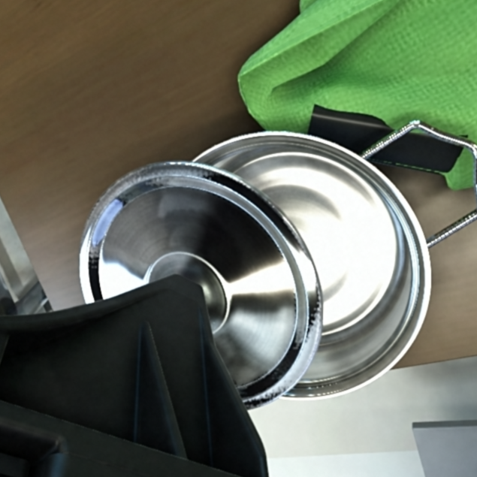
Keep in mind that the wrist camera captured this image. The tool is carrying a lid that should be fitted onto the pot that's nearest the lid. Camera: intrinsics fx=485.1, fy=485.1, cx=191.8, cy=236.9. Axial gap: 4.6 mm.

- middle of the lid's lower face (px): (189, 292)

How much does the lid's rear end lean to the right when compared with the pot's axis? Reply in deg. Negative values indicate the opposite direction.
-4

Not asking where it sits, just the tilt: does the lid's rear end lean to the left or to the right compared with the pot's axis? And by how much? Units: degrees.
left, 4°
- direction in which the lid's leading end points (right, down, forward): [0.44, -0.30, 0.85]

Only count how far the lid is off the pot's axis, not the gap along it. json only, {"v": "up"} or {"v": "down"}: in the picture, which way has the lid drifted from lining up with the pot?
{"v": "down"}

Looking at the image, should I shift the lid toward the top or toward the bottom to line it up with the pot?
Shift it toward the top of the image.
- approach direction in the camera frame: [0.38, -0.28, 0.88]
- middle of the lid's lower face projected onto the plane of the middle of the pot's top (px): (194, 288)

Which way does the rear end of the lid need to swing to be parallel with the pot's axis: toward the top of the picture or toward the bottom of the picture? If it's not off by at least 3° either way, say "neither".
neither

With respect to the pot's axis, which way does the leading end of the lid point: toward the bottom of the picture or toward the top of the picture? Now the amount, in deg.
up, 1°
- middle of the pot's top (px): (273, 275)
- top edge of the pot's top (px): (281, 130)
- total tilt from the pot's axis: 4°
